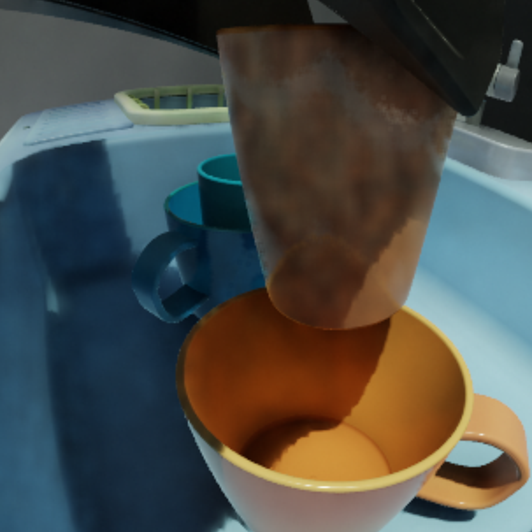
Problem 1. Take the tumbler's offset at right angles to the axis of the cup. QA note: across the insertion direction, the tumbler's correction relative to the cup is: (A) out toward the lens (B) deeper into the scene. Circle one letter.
A
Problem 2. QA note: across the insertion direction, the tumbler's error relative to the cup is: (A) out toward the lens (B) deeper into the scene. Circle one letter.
B
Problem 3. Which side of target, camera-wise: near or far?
Far.
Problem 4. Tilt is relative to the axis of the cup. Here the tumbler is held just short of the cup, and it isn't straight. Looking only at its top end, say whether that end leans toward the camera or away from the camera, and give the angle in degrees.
Toward the camera, 5°
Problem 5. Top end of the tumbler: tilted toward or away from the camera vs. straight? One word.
toward
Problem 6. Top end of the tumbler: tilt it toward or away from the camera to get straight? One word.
away
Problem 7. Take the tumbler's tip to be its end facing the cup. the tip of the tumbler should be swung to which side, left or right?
left
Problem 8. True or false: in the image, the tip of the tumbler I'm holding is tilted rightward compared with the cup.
True
